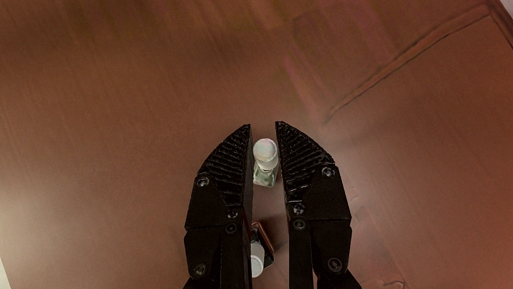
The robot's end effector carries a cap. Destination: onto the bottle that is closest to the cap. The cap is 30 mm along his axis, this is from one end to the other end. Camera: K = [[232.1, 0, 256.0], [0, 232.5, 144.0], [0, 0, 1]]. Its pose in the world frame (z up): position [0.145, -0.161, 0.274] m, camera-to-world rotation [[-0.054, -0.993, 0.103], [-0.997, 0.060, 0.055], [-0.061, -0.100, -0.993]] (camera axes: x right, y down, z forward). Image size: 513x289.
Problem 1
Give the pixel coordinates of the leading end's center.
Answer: (267, 159)

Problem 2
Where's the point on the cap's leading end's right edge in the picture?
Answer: (278, 159)

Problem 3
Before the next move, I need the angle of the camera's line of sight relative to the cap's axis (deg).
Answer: 12°

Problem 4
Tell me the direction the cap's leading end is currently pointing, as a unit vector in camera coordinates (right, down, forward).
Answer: [0.10, 0.27, 0.96]

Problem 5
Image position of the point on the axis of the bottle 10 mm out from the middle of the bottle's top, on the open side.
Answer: (265, 165)

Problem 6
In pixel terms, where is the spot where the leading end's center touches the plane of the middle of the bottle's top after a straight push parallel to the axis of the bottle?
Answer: (267, 159)

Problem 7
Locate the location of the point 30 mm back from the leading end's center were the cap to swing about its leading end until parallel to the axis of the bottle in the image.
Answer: (266, 157)

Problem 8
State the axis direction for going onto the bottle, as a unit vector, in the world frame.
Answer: [0.00, 0.00, -1.00]

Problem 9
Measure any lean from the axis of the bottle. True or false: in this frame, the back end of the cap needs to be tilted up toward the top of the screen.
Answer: False

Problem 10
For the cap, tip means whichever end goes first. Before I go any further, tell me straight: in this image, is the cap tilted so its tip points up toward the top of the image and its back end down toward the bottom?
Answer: No

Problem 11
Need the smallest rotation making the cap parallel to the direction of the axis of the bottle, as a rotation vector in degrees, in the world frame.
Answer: [2, -10, 0]

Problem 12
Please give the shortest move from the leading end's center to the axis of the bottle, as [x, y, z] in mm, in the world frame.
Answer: [-4.8, 1.8, 0.0]

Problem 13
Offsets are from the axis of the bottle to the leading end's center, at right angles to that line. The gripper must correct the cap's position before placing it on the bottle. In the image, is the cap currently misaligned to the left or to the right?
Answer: To the right

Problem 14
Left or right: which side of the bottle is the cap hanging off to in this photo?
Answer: right

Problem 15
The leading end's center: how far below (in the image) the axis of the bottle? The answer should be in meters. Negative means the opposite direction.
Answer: -0.0049

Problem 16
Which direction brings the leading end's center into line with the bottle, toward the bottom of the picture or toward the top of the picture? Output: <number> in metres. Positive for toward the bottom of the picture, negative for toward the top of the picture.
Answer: +0.0049

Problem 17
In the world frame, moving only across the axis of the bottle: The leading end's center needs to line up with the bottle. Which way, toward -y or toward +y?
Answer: +y

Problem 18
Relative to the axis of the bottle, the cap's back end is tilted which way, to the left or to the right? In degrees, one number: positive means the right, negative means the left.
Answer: -2

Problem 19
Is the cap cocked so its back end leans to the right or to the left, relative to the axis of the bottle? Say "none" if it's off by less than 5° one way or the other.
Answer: none

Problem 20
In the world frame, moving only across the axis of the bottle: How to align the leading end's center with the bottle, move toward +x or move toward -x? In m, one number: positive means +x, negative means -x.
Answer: -0.0048

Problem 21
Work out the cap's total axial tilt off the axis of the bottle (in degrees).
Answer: 10°
